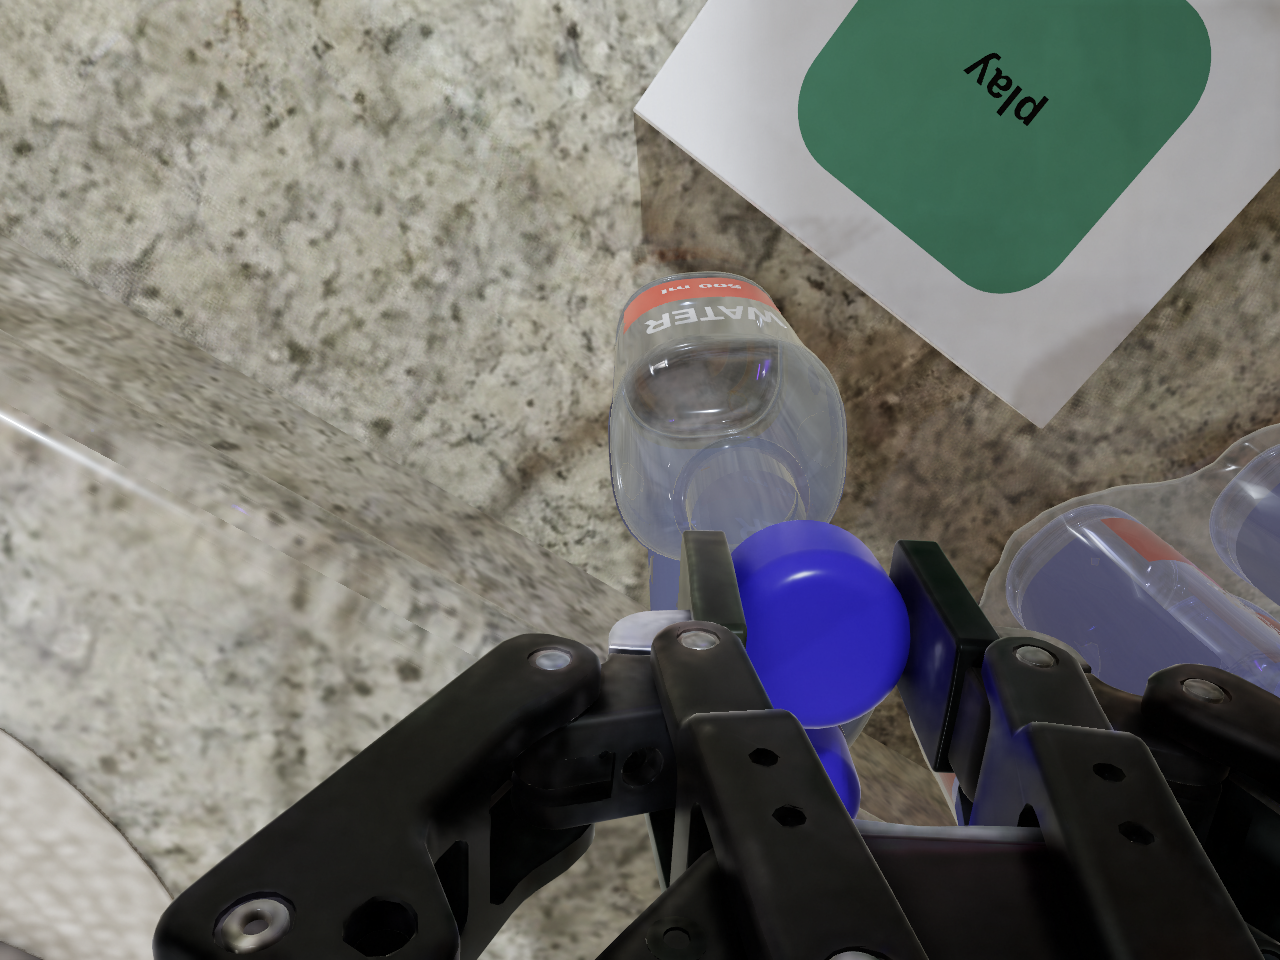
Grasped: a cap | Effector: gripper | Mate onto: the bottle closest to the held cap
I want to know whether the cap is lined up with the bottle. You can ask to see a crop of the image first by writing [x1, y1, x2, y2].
[580, 360, 920, 700]
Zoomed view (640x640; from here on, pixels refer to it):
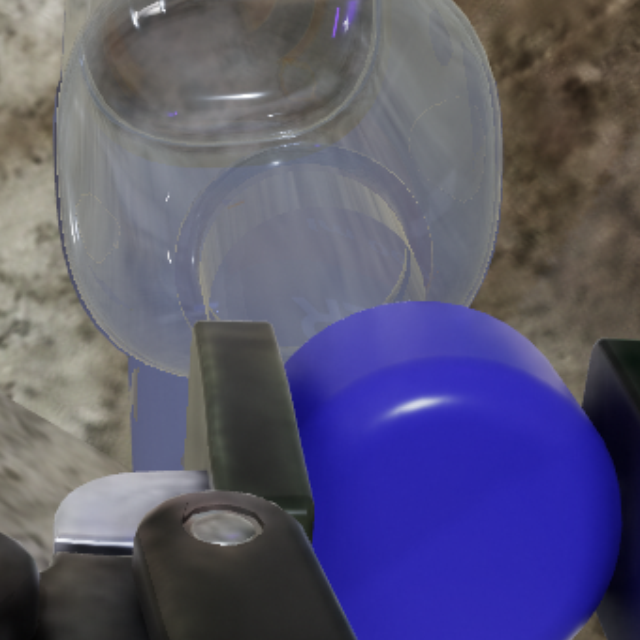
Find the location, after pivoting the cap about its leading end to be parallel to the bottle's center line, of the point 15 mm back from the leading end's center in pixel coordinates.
(440, 538)
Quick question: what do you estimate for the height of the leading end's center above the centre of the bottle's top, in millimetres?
41.6 mm
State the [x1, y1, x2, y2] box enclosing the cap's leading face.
[247, 299, 577, 608]
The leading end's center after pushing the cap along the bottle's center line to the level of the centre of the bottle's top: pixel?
(353, 288)
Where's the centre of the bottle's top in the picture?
(316, 310)
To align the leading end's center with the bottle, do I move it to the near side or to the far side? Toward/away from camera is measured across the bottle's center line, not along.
far side
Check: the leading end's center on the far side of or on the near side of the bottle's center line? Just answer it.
near side
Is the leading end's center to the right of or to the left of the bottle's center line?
right
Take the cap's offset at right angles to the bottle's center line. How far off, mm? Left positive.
-4.8 mm
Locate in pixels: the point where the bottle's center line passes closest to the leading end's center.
(367, 483)
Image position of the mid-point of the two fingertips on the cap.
(417, 421)
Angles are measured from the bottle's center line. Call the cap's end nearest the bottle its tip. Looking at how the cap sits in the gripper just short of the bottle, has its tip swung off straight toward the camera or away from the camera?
Its tip has swung 6° away from the camera.
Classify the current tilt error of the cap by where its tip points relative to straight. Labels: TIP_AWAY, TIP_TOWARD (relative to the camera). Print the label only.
TIP_AWAY
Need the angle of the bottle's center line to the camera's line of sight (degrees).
24°
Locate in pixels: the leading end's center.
(412, 457)
